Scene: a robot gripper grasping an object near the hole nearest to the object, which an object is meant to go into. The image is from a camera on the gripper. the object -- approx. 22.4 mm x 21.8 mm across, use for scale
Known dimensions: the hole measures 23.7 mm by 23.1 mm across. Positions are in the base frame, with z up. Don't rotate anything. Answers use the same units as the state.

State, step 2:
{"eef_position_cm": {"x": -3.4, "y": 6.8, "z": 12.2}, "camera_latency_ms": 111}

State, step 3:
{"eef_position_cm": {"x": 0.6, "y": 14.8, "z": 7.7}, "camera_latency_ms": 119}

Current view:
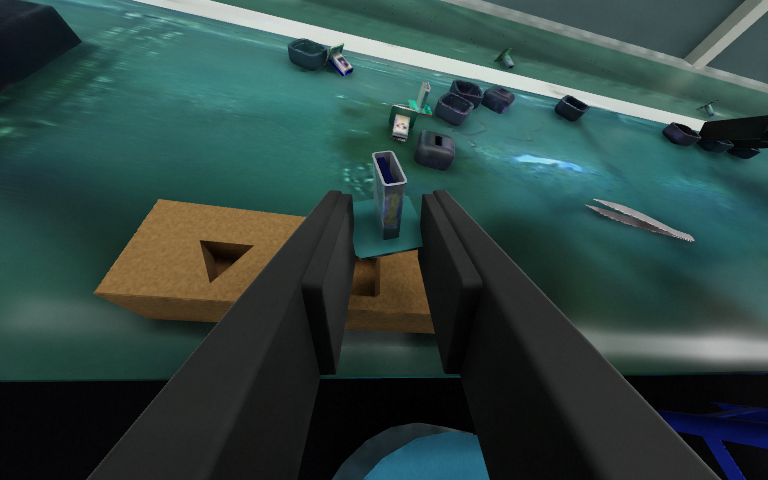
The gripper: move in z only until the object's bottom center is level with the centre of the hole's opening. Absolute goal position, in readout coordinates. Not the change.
{"x": 0.6, "y": 14.8, "z": 4.7}

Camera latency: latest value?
119 ms
